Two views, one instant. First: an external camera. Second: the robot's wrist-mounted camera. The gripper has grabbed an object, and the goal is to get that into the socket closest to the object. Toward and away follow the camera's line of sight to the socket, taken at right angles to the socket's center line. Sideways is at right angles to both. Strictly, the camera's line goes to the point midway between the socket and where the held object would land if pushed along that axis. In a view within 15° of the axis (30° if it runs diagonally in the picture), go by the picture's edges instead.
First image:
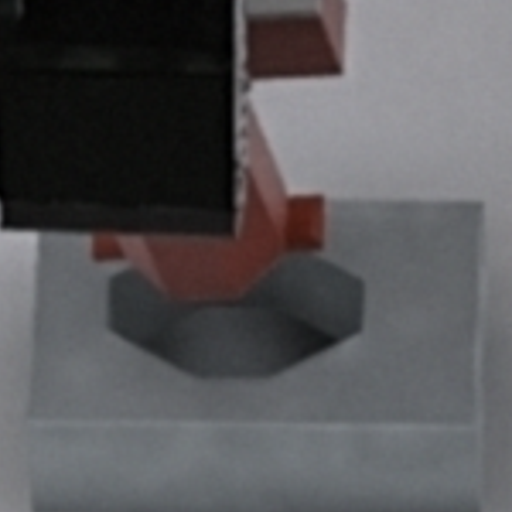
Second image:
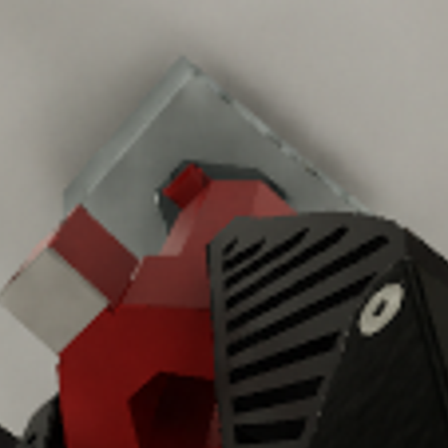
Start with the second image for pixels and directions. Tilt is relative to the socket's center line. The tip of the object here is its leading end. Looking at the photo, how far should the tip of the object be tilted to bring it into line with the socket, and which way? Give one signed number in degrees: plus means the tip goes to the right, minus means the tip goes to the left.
-15°
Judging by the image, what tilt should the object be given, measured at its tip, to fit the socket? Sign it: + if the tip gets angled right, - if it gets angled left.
-15°
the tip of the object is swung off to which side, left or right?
right
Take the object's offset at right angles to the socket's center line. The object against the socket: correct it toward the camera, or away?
away
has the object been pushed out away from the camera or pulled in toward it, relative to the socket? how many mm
pulled in toward the camera, 3.3 mm
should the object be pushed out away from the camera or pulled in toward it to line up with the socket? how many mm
pushed out away from the camera, 3.3 mm
